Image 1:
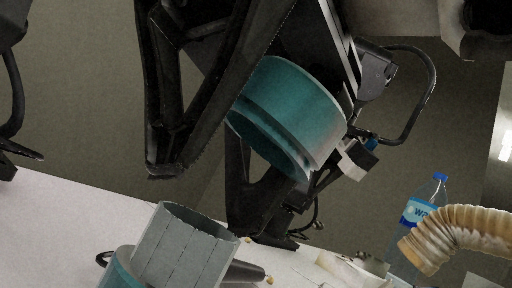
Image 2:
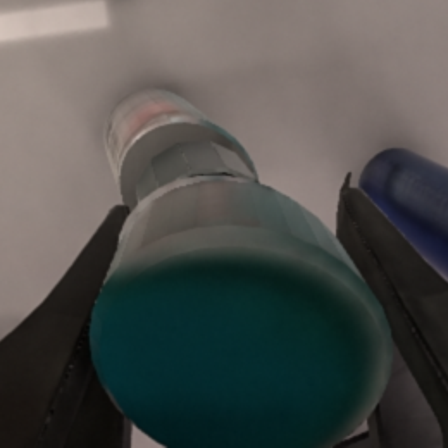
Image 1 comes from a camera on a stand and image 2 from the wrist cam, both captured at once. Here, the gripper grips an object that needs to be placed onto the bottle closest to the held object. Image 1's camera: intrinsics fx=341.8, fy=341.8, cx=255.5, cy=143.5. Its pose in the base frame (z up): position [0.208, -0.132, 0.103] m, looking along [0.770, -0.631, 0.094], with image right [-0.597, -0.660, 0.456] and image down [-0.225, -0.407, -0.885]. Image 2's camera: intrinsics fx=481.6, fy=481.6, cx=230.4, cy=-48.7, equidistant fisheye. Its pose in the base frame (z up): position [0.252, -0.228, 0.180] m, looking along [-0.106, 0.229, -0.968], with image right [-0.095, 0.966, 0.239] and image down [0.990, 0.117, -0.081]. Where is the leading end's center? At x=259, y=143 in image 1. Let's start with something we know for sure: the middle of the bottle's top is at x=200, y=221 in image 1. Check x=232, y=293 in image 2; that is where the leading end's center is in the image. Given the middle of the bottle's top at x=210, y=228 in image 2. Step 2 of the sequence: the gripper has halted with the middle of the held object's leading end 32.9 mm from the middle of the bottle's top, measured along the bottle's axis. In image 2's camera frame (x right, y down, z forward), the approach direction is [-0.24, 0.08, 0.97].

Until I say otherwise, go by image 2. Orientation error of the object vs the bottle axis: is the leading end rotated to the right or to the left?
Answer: Right
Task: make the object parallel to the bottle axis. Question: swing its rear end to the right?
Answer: Yes
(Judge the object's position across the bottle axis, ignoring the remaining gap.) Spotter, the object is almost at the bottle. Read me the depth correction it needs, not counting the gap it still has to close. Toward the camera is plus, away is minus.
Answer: -5.6 mm
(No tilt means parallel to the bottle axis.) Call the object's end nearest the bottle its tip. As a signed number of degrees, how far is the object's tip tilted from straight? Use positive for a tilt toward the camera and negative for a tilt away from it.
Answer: -11°
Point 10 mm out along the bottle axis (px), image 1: x=214, y=194
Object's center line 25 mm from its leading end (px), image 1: x=305, y=93
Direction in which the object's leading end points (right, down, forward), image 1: [-0.66, 0.72, -0.20]
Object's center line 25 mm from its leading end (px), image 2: x=227, y=390
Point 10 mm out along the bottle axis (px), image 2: x=220, y=249
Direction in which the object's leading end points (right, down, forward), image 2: [0.03, 0.19, 0.98]
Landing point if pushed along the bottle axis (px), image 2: x=196, y=211
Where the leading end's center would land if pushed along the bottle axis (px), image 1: x=215, y=229
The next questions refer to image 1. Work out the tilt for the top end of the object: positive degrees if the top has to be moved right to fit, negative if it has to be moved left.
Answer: -15°
